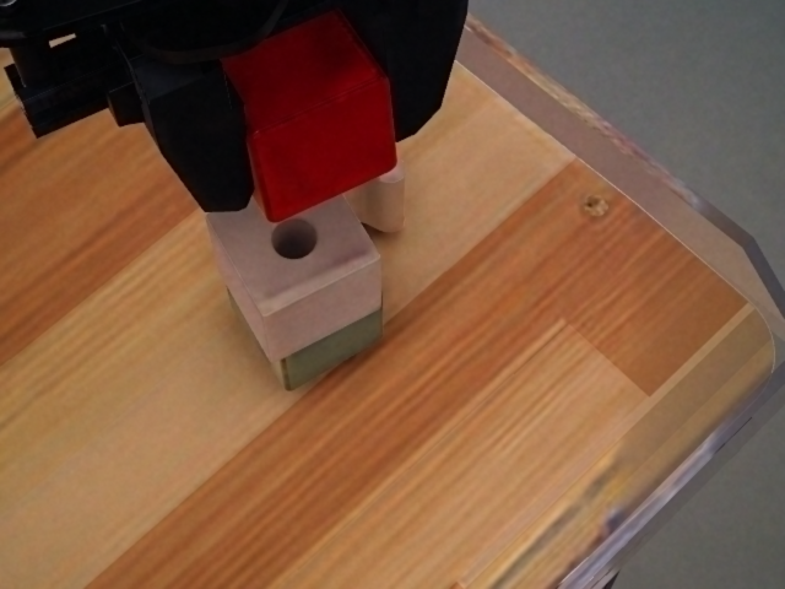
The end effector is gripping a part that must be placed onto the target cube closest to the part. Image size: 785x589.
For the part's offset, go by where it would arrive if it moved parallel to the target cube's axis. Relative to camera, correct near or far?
Near
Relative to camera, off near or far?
Far
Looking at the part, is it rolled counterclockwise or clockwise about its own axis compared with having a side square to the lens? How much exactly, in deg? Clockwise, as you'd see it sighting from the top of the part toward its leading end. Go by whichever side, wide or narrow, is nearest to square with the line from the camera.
counterclockwise, 18°
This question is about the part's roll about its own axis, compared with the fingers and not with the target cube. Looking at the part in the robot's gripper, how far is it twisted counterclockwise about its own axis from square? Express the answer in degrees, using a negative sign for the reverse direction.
0
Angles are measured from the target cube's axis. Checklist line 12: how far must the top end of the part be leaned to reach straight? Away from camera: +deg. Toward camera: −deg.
-8°
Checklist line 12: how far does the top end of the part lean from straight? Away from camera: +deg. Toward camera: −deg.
8°
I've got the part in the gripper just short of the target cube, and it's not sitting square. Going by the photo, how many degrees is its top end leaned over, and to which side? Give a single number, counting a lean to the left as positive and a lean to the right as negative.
2°
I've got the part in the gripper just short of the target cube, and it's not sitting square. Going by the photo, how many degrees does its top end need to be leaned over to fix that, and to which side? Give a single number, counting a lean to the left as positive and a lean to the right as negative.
-2°
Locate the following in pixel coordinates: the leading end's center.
[303, 147]
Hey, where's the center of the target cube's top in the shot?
[292, 234]
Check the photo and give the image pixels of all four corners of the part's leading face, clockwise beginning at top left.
[209, 126], [333, 71], [399, 169], [271, 229]
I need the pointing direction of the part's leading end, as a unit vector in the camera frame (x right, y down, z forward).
[0.06, 0.54, 0.84]
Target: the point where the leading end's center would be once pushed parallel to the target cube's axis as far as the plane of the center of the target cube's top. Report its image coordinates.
[311, 223]
